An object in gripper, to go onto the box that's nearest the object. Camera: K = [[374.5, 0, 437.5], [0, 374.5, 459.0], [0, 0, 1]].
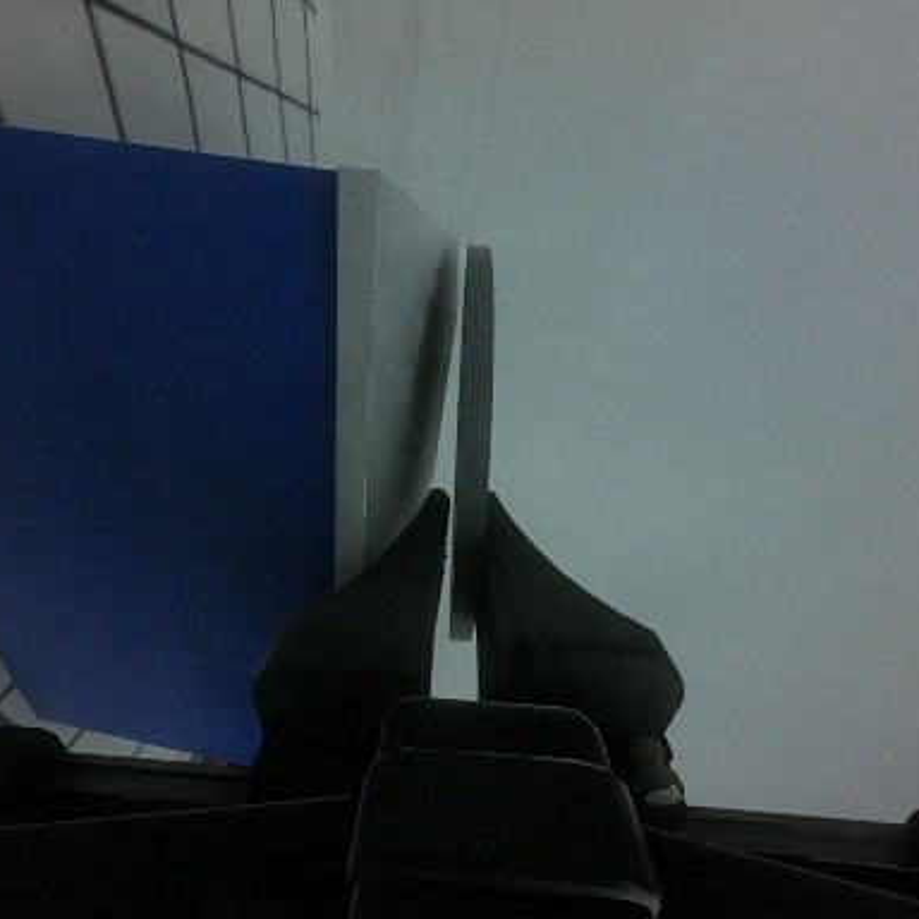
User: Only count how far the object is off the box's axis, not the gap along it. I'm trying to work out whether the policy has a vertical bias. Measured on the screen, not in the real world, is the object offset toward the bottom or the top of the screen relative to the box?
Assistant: Top
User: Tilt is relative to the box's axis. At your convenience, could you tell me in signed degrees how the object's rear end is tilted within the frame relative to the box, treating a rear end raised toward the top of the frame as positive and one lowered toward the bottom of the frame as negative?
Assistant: +7°
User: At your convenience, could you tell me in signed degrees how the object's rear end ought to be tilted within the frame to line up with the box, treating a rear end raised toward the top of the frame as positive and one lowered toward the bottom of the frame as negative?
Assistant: -7°
